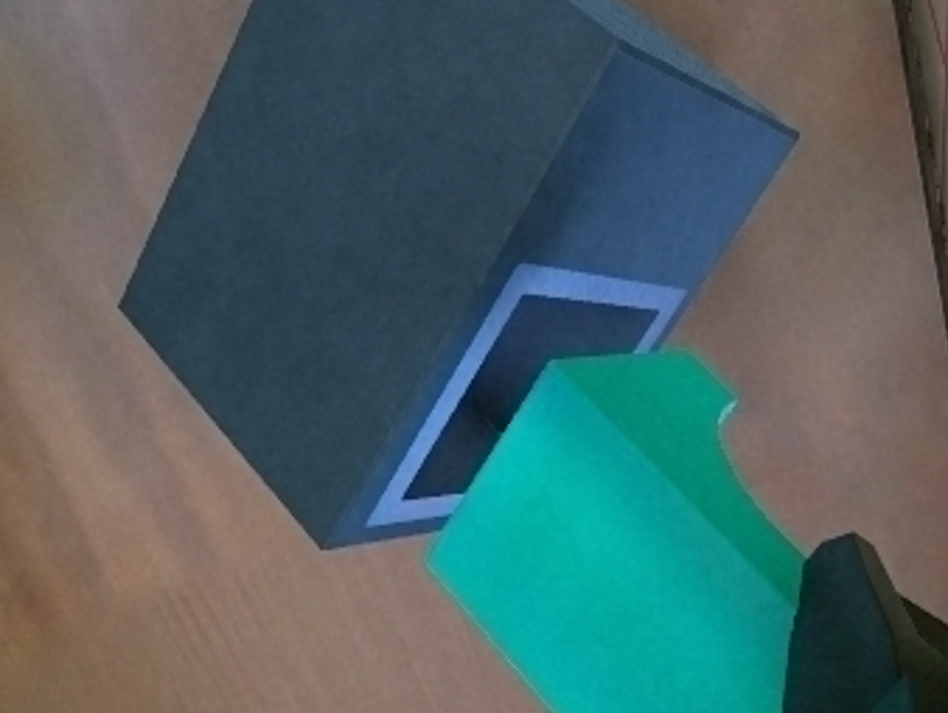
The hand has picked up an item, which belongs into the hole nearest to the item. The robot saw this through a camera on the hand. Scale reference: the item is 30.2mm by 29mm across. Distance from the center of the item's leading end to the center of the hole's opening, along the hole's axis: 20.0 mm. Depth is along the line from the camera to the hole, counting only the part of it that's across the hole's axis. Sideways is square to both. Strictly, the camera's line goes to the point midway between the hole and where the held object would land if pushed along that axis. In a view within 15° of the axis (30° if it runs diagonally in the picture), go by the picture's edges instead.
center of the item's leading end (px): (559, 447)
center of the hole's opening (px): (537, 400)
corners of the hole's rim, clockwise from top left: (523, 293), (660, 310), (548, 482), (399, 501)
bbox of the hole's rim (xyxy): [399, 293, 660, 501]
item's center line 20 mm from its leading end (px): (670, 564)
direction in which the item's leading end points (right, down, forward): [-0.68, -0.67, 0.30]
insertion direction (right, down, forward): [-0.69, -0.64, 0.35]
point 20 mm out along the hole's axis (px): (626, 487)
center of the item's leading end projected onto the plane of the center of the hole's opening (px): (459, 348)
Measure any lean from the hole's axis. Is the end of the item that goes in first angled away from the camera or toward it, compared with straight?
toward
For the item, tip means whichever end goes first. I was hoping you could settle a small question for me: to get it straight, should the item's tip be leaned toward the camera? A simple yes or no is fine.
No
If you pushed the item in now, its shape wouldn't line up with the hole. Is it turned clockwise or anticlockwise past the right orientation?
It's turned anticlockwise past it.
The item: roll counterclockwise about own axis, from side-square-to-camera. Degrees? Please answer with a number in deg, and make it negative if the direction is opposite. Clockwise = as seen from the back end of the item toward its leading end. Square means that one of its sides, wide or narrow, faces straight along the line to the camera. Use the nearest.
31
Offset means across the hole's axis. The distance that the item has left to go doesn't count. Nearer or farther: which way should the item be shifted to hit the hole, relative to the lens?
Farther
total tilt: 3°
